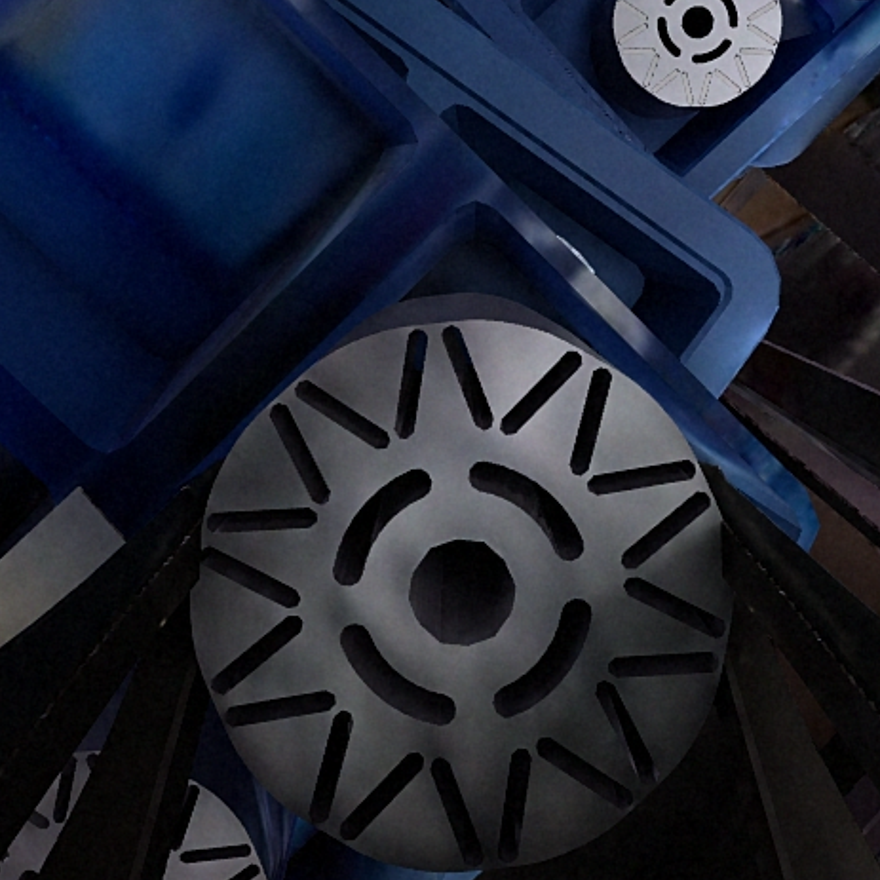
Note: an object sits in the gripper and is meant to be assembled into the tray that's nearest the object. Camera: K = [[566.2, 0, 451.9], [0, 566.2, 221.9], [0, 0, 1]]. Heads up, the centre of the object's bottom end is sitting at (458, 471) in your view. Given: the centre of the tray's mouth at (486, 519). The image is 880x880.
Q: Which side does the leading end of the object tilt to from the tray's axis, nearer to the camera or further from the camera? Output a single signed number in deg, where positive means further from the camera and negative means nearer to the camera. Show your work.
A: Leading end at (458, 471)
30 mm back along its center line: (460, 550)
If it were straight, that would be at (463, 564)
The difference has a component of 14.2 px nearer to the camera
At about 6.23 px/mm, that's 14.2 / 6.23 = 2.3 mm
Its rear end leans asin(2.3 / 30) = 4° that way, so its leading end points further from the camera
Final answer: 4
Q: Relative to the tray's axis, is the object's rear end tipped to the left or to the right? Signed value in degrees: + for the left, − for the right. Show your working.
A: Leading end at (458, 471)
30 mm back along its center line: (460, 550)
If it were straight, that would be at (463, 564)
The difference has a component of 1.1 px to the left
At about 6.41 px/mm, that's 1.1 / 6.41 = 0.2 mm
Its rear end leans asin(0.2 / 30) = 0° that way
Final answer: 0
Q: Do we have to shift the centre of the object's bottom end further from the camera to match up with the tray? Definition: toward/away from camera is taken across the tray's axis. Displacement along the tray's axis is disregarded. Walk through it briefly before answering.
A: Leading end at (458, 471), tray at (486, 519)
Gap along the axis ≈ 7.0 mm
Pushed straight in, it lands at (457, 456)
Its miss has a component of 66.0 px nearer to the camera
Scale that way ≈ 4.4 px/mm
Offset = 66.0 / 4.4 = 15.0 mm
Final answer: Yes
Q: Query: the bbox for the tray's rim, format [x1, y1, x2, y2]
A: [151, 187, 814, 834]
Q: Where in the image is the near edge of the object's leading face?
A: (441, 292)
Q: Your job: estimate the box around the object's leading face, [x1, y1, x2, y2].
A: [281, 293, 635, 653]
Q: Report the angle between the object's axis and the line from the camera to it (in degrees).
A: 22°
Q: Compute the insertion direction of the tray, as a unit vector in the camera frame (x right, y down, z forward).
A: [-0.02, -0.04, 1.00]
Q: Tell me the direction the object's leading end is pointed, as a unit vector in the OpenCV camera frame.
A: [0.00, 0.03, 1.00]
